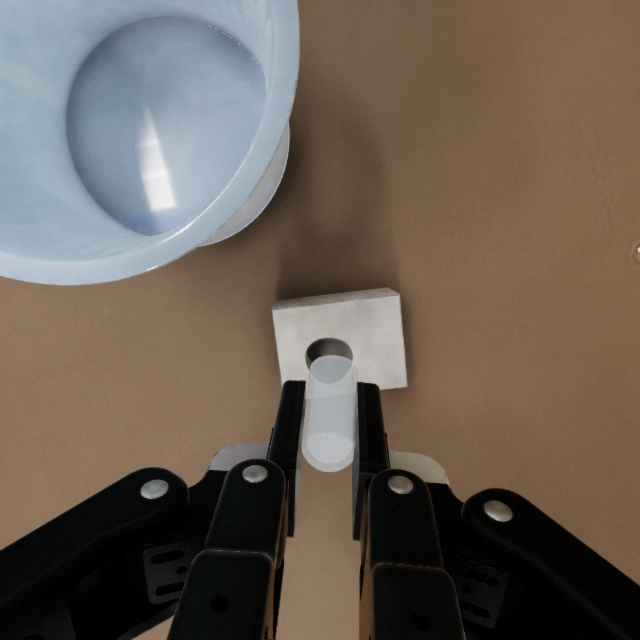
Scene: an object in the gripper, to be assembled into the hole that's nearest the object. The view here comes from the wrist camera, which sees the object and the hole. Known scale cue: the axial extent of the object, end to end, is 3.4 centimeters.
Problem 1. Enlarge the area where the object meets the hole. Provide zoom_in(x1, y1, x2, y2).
zoom_in(240, 290, 430, 480)
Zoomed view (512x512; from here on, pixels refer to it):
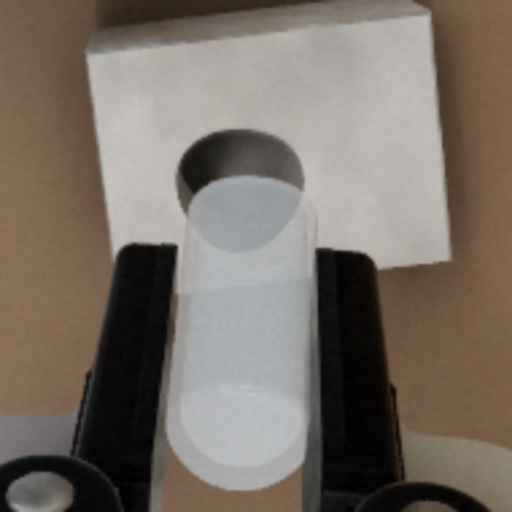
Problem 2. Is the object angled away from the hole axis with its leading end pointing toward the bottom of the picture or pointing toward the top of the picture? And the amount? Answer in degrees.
22° up
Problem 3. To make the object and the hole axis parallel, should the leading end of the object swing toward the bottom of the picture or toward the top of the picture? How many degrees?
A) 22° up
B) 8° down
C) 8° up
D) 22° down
D
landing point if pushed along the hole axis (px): [244, 191]
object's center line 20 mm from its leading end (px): [245, 340]
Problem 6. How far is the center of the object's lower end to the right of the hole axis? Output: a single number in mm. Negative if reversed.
0.6
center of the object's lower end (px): [251, 225]
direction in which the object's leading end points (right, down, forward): [0.06, -0.53, 0.85]
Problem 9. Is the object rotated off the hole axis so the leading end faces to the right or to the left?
right
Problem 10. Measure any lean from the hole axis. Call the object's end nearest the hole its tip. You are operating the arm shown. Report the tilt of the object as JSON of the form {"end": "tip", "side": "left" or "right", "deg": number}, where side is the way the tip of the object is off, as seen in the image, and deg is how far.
{"end": "tip", "side": "right", "deg": 5}
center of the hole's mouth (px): [239, 188]
